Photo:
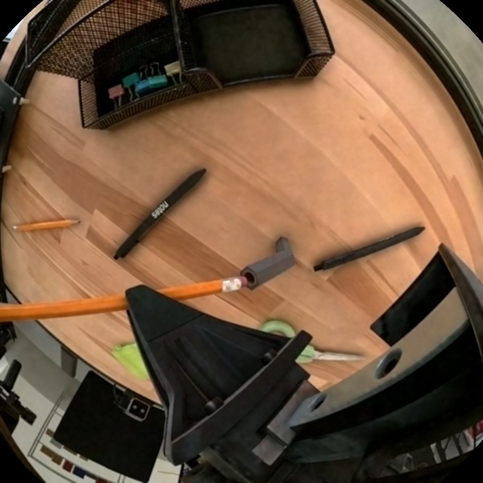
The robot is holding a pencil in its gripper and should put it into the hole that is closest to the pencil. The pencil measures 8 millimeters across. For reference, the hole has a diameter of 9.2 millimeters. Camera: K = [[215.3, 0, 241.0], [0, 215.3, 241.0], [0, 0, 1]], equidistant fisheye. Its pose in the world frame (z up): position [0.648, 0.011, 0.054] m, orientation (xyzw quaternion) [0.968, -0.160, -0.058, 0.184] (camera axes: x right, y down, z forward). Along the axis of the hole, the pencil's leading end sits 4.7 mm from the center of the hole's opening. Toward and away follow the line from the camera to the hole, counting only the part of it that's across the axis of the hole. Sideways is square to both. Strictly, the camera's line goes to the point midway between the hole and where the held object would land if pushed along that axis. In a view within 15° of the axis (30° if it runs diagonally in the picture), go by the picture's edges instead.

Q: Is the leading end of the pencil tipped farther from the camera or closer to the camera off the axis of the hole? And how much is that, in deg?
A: Closer, 8°
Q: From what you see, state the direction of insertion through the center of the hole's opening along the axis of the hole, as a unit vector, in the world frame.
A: [0.55, -0.30, -0.78]
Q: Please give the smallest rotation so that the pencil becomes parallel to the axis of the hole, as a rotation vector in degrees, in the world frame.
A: [8, 11, 1]
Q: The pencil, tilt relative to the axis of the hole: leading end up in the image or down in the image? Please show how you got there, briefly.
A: Leading end at (244, 281)
50 mm back along its center line: (166, 295)
If it were straight, that would be at (177, 312)
The difference has a component of 20.1 px up in the image
At about 2.0 px/mm, that's 20.1 / 2.0 = 10.0 mm
Its tail end leans asin(10.0 / 50) = 12° that way, so its leading end points down in the image
=> Down
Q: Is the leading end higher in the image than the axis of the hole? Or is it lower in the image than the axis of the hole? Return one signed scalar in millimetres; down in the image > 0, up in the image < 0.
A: 0.4
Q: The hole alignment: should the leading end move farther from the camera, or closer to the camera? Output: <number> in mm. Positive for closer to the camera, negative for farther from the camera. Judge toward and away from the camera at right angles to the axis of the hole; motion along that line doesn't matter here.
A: 0.0
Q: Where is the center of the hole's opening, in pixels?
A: (249, 278)
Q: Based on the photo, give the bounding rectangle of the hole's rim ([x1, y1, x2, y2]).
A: [243, 271, 254, 285]
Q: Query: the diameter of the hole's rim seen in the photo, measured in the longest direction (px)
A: 14 px
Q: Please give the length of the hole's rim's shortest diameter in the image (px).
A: 10 px
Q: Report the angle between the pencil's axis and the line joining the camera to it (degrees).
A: 55°
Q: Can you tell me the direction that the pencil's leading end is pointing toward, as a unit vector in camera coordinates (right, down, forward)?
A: [0.81, -0.06, 0.59]
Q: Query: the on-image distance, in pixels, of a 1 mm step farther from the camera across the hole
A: 1.1
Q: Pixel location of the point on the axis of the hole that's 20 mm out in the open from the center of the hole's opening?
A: (227, 289)
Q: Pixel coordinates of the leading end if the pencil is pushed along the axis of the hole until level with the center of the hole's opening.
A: (249, 279)
